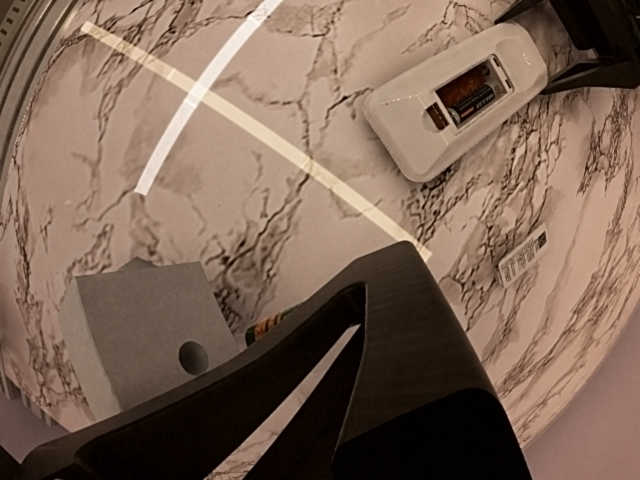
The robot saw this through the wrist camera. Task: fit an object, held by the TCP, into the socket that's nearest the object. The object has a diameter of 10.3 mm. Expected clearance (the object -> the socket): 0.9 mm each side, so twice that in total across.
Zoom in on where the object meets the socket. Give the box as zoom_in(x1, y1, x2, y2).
zoom_in(160, 320, 290, 450)
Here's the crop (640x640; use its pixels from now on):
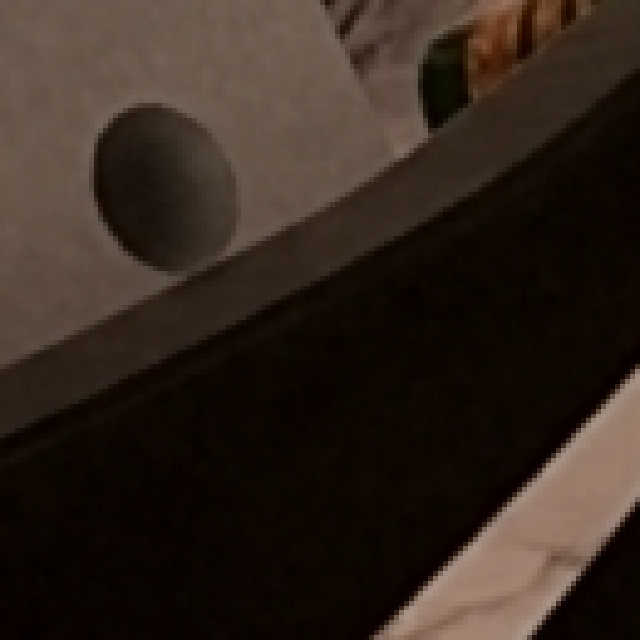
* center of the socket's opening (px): (167, 188)
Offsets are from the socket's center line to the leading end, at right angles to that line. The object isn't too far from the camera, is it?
Yes, it is.
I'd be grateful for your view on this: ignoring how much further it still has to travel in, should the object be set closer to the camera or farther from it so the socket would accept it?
closer
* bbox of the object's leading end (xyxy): [404, 28, 536, 195]
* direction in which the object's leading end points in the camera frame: [-0.79, 0.46, 0.40]
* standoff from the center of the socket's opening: 26.2 mm
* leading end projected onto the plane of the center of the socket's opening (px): (225, 205)
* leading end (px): (472, 111)
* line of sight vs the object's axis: 46 deg
